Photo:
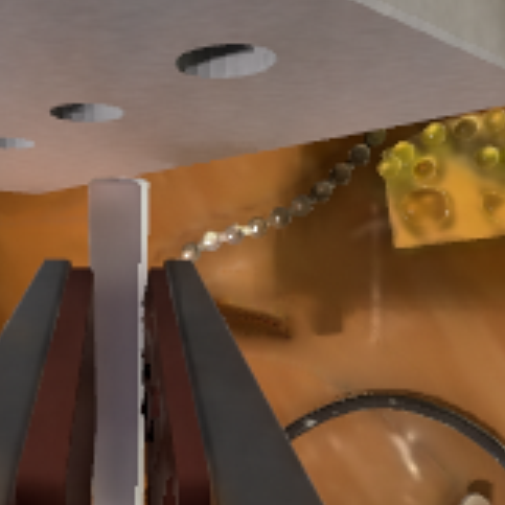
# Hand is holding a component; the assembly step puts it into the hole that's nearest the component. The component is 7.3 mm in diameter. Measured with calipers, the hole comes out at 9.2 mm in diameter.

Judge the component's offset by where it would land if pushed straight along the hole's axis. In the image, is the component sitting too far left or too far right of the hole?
Right

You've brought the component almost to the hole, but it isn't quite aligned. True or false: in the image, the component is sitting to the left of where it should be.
False

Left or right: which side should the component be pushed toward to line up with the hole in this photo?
left

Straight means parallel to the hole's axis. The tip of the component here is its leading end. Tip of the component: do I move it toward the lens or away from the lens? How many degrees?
Away from the lens, 12°

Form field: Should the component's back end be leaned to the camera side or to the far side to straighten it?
The back end should be leaned 12° to the camera side.

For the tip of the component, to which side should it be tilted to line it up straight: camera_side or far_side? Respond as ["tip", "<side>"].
["tip", "far_side"]

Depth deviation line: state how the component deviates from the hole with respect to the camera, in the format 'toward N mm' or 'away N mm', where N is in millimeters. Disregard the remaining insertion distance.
toward 3 mm

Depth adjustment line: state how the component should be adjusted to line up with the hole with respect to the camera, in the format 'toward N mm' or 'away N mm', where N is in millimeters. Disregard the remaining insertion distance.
away 3 mm
